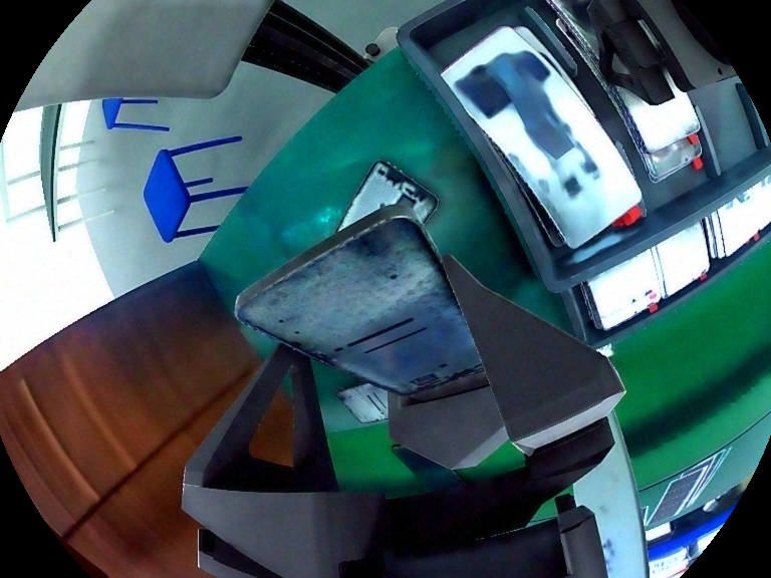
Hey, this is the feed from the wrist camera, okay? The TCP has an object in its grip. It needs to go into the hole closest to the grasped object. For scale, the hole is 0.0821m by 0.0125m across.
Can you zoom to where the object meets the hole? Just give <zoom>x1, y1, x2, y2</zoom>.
<zoom>120, 110, 570, 560</zoom>
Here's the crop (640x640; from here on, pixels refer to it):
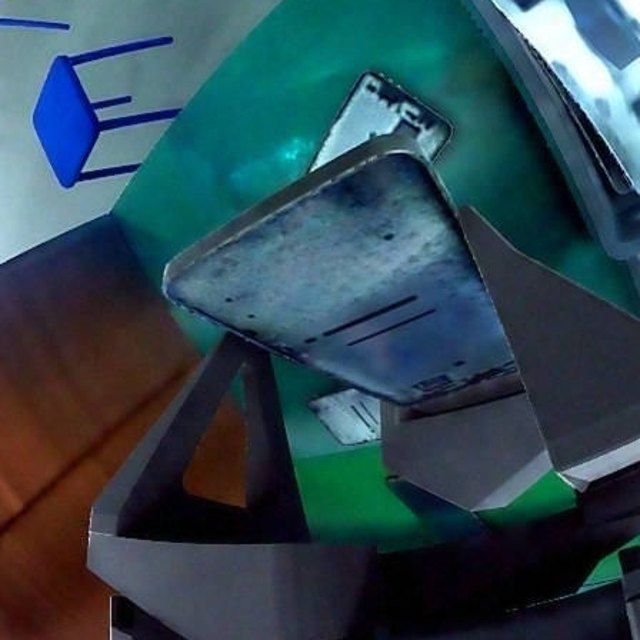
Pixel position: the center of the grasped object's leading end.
(466, 381)
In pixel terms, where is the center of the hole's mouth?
(459, 399)
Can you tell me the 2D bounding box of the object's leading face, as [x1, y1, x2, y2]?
[408, 354, 527, 407]
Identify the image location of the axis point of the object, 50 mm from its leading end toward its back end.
(435, 358)
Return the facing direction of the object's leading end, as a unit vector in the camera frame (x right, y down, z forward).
[0.46, 0.48, 0.75]
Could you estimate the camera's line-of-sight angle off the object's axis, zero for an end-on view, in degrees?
20°
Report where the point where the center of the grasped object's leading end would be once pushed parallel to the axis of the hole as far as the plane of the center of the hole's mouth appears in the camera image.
(472, 385)
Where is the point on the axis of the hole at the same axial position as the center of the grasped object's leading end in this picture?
(452, 396)
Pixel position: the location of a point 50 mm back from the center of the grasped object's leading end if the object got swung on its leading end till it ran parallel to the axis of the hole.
(418, 356)
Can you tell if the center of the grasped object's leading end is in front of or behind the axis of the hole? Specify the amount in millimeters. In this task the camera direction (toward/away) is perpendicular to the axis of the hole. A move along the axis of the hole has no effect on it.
In front, 4 mm
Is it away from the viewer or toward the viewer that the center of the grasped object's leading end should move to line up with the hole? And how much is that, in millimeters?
Away, 4 mm
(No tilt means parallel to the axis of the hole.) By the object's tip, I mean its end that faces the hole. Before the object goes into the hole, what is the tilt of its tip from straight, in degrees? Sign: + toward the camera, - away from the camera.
-9°
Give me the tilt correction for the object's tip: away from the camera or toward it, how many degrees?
Toward the camera, 9°
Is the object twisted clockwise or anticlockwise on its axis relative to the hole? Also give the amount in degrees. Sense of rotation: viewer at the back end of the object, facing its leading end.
Anticlockwise, 8°
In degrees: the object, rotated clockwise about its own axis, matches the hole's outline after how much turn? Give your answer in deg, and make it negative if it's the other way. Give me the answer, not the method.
8
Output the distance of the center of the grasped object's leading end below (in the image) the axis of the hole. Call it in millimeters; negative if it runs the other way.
-10
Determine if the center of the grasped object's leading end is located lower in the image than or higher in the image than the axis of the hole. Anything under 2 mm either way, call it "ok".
Higher
